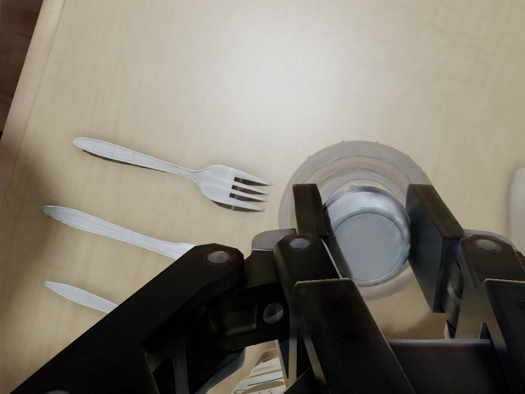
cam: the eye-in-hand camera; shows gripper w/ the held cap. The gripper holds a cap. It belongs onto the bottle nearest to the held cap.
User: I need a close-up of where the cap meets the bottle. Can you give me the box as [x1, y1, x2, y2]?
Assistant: [230, 130, 430, 330]
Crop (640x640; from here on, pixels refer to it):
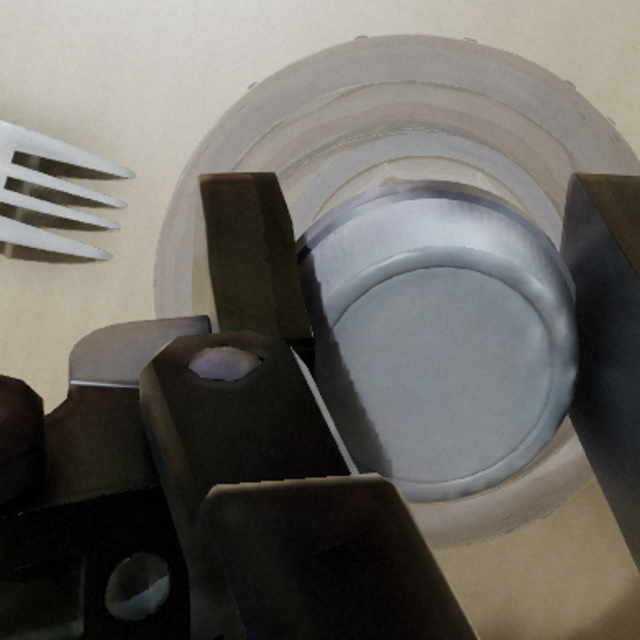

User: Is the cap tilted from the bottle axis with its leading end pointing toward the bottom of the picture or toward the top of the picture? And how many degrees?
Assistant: Up, 22°

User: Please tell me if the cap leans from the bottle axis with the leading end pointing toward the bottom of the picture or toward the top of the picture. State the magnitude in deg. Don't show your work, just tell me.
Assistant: Up, 22°

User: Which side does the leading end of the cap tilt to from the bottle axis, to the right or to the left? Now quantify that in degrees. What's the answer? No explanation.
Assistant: Left, 7°

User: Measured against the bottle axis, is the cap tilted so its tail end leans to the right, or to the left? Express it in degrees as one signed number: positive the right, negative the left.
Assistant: 7

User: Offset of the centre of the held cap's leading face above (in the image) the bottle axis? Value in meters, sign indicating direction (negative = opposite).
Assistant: -0.0046

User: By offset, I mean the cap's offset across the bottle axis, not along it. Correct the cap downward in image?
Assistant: No

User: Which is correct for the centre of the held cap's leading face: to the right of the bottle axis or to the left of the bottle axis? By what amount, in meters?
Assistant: Left, 0.0004 m

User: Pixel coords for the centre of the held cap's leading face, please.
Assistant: [417, 328]

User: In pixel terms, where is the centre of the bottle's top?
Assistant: [420, 281]

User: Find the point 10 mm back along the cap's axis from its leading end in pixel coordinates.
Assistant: [433, 371]

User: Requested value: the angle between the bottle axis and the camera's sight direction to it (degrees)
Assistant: 1°

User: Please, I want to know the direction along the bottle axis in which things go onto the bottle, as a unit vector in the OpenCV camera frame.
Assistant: [0.17, 0.06, 0.98]

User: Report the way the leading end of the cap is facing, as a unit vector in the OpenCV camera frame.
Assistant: [0.03, -0.33, 0.94]

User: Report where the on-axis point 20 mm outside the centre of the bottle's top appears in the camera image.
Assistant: [423, 277]

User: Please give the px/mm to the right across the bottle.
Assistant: 10.2

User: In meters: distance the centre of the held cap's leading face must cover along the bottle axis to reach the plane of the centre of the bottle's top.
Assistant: Unclear when looking along the axis: probably 0.0000 to 0.0150 m. A look from the side would settle it.

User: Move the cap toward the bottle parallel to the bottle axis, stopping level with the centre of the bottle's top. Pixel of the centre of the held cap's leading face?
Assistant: [417, 328]
